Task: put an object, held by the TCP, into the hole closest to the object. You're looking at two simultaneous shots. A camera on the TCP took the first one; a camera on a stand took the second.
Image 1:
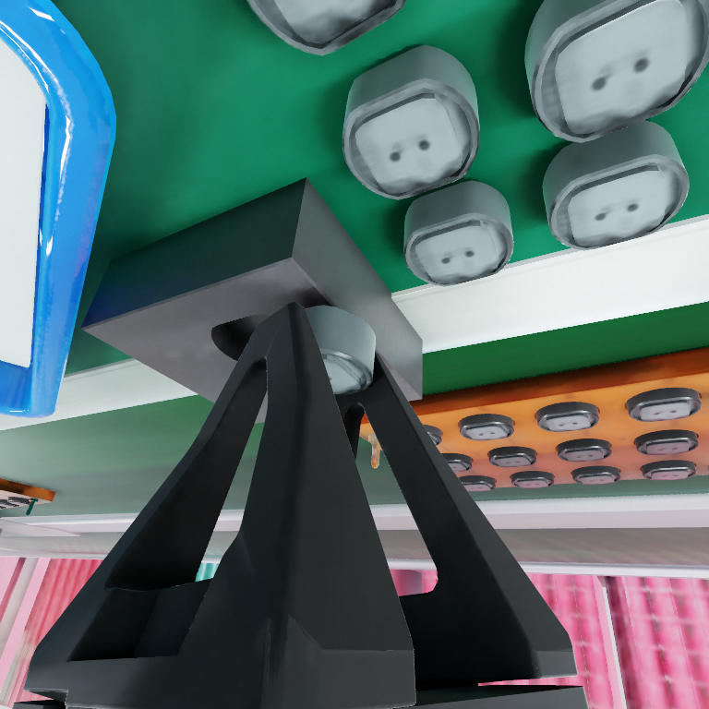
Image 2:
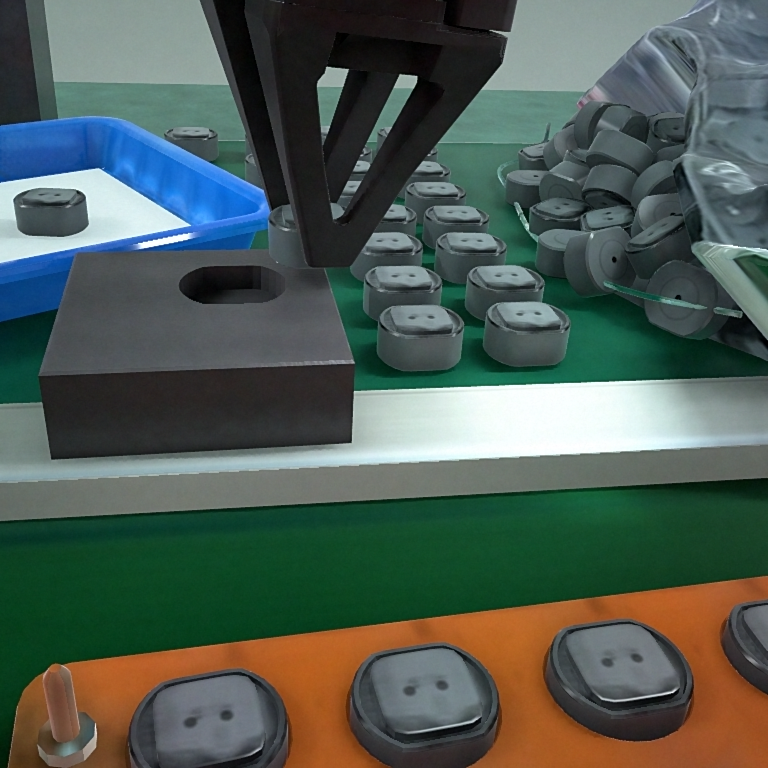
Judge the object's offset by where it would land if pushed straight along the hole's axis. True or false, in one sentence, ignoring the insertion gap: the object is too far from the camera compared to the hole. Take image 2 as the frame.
True, it is too far from the camera.
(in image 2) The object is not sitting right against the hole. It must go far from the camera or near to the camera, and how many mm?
Near to the camera, by 9.1 mm.
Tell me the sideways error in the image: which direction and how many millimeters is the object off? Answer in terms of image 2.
Right, 24.9 mm
